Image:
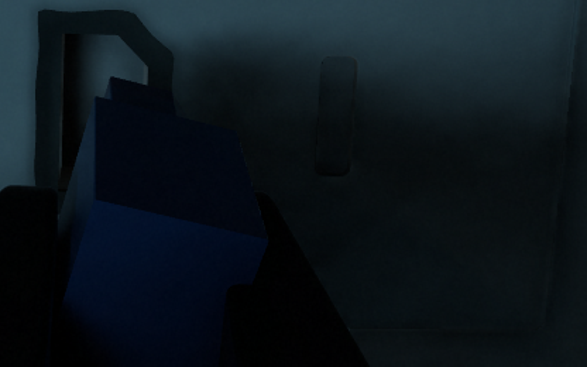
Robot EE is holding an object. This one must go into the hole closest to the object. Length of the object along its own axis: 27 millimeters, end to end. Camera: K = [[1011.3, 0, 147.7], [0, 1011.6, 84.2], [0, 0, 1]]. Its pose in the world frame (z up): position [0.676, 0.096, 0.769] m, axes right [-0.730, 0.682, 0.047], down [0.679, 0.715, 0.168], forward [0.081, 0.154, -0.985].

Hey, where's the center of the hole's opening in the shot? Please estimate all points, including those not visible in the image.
(103, 114)
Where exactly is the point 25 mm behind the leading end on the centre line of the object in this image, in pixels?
(136, 335)
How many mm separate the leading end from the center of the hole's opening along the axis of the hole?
Unclear when looking along the axis: probably 14 to 26 mm. A side view would help.
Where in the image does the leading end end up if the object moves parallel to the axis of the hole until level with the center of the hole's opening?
(121, 115)
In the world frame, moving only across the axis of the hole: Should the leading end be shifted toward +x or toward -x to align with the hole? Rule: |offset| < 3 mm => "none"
none
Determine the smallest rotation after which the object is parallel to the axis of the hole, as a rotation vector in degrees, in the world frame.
[10, -9, 0]
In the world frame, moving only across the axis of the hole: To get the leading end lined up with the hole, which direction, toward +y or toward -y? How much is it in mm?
-y, 1.5 mm
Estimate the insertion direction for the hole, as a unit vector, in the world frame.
[0.00, 0.00, -1.00]
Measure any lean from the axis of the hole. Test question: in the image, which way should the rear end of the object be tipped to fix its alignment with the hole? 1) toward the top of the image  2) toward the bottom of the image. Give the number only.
1
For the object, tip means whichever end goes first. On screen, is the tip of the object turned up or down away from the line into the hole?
up
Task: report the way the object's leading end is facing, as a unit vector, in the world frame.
[-0.16, -0.17, -0.97]
